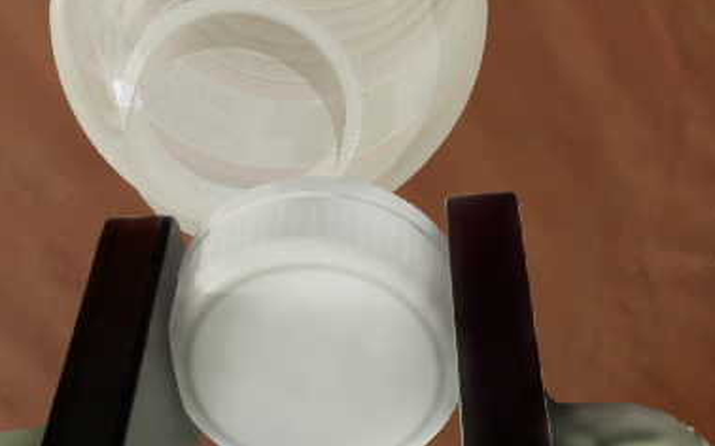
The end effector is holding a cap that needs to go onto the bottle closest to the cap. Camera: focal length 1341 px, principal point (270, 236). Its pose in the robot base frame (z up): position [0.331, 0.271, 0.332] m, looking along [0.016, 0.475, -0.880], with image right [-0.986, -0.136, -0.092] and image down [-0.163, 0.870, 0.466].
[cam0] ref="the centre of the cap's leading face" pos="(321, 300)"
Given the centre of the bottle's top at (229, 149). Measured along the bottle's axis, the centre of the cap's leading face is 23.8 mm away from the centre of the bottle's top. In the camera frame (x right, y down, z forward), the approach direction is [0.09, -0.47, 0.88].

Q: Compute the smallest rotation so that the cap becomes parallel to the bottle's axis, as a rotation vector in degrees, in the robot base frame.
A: [4, 0, 0]

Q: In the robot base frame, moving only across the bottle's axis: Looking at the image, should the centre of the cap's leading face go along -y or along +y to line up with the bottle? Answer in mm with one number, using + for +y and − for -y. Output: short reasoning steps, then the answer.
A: Move right ≈ -12.7 mm, along [-1.00, 0.04, 0.00]
Move farther from the camera ≈ -3.1 mm, along [0.04, 1.00, 0.00]
y: -12.7 × 0.04 + -3.1 × 1.0 = -3.6 mm
Answer: -3.6

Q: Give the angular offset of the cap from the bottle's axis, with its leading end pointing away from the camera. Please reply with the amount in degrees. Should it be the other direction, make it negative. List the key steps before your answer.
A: If it were straight, the cap would be seen about 31° from end-on
It's seen about 35° from end-on
Its tail end leans 35 - 31 = 4° farther from the camera, so its leading end points closer to the camera
Answer: -4

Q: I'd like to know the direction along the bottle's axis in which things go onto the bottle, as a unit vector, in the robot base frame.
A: [0.00, 0.00, -1.00]

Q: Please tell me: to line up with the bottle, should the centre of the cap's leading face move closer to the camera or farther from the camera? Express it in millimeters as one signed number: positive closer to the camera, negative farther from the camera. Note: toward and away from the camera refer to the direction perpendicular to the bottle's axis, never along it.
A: +3.1

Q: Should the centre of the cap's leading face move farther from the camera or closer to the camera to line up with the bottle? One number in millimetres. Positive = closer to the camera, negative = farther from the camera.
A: +3.1

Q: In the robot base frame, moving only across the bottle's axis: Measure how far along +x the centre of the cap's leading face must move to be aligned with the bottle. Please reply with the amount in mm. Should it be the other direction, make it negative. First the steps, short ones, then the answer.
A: Move right ≈ -12.7 mm, along [-1.00, 0.04, 0.00]
Move farther from the camera ≈ -3.1 mm, along [0.04, 1.00, 0.00]
x: -12.7 × -1.0 + -3.1 × 0.04 = 12.6 mm
Answer: +12.6
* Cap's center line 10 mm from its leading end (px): (314, 361)
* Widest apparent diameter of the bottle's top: 218 px
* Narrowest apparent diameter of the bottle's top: 196 px
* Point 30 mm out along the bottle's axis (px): (191, 279)
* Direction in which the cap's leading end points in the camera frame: [0.09, -0.53, 0.84]
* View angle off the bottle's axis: 25°
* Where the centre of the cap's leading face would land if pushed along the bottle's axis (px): (333, 195)
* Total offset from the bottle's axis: 13.1 mm
